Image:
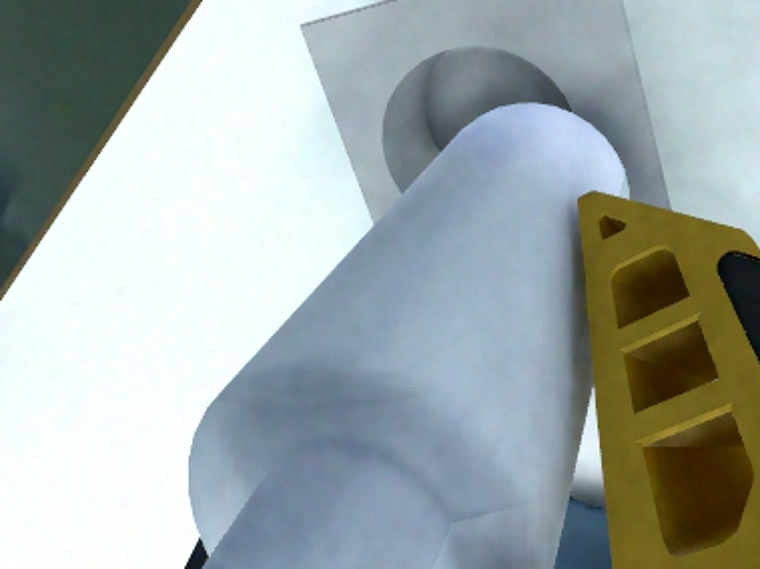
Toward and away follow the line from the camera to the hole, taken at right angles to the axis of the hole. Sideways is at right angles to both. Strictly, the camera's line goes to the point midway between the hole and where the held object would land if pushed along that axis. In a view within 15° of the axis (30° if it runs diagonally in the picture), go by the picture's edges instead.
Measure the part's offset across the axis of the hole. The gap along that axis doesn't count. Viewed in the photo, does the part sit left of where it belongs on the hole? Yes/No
No

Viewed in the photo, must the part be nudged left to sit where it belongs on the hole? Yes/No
Yes

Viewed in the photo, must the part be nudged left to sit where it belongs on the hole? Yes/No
Yes

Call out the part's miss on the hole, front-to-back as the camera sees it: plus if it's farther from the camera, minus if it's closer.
+6 mm

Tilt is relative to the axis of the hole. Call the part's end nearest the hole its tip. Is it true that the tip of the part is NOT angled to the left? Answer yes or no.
yes

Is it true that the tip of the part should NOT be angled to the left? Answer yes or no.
no

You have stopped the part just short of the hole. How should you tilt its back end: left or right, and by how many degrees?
Right, 5°
